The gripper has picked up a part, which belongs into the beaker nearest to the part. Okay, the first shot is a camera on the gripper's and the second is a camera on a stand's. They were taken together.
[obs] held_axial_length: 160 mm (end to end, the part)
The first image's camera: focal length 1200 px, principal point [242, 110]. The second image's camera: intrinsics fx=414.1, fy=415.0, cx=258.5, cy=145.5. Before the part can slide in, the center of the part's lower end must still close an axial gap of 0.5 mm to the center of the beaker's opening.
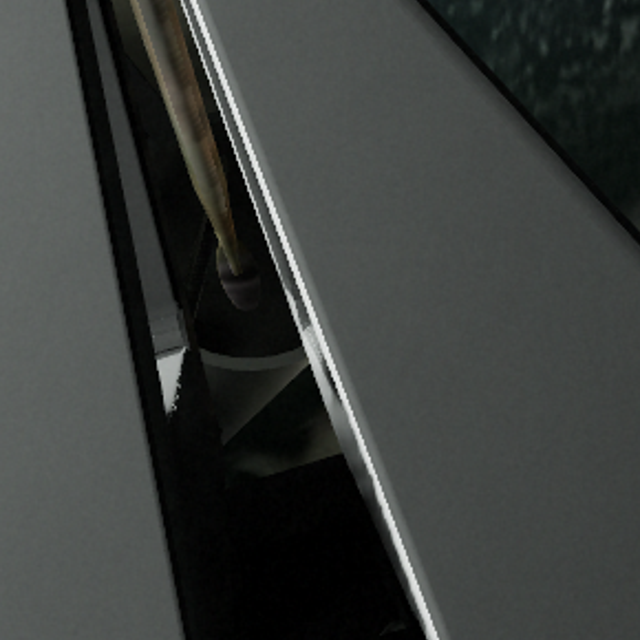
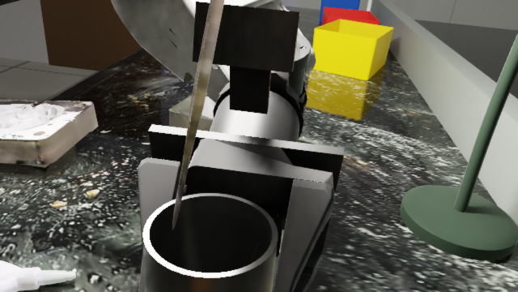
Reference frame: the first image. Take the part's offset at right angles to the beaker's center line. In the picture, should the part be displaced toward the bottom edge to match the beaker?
No
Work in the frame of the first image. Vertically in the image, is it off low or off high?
Low
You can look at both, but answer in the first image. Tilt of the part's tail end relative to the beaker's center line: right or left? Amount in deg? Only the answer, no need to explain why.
Left, 16.9°
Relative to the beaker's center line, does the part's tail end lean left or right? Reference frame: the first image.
Left
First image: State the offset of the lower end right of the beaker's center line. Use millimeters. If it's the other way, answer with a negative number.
1
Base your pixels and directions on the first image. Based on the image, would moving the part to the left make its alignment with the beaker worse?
No
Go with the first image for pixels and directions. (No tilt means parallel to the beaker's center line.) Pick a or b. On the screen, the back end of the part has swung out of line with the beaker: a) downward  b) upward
b
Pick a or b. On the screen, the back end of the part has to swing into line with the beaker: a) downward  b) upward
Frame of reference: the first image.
a
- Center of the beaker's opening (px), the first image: [245, 234]
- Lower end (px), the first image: [250, 311]
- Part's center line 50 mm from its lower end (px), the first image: [202, 160]
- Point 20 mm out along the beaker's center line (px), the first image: [266, 197]
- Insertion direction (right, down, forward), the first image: [-0.16, 0.38, 0.91]
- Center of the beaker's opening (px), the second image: [211, 229]
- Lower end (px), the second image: [172, 230]
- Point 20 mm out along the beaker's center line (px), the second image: [213, 179]
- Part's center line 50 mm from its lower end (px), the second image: [200, 83]
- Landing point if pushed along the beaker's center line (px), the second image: [172, 231]
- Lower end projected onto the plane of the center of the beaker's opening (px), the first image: [250, 311]
